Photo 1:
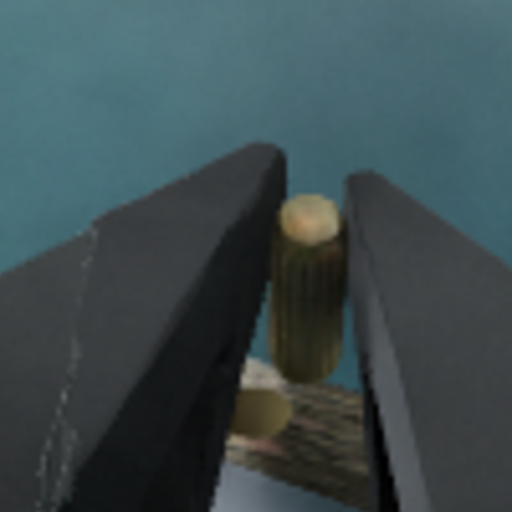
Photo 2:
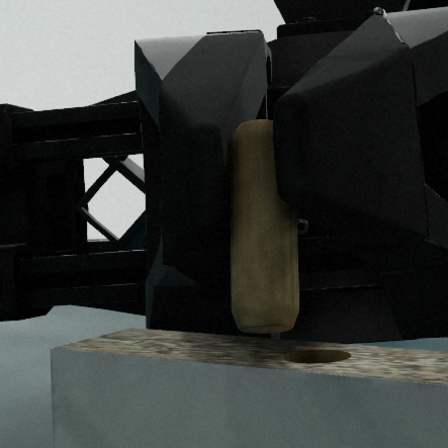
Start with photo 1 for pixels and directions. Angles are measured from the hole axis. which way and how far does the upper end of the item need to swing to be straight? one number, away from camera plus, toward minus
+20.1°
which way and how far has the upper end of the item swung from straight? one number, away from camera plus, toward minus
-20.1°
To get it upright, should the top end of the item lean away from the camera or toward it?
away
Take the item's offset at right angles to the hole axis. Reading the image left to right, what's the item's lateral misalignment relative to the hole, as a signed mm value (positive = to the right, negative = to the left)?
+6 mm
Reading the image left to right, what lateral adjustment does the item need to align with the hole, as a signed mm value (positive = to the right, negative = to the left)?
-6 mm
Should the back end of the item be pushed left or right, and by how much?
Left, 1.7°
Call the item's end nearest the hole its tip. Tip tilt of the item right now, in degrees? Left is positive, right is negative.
+1.7°
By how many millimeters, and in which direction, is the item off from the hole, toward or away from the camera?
3 mm away from the camera
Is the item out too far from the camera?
Yes
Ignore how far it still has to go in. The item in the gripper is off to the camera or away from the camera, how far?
Away from the camera, 3 mm.
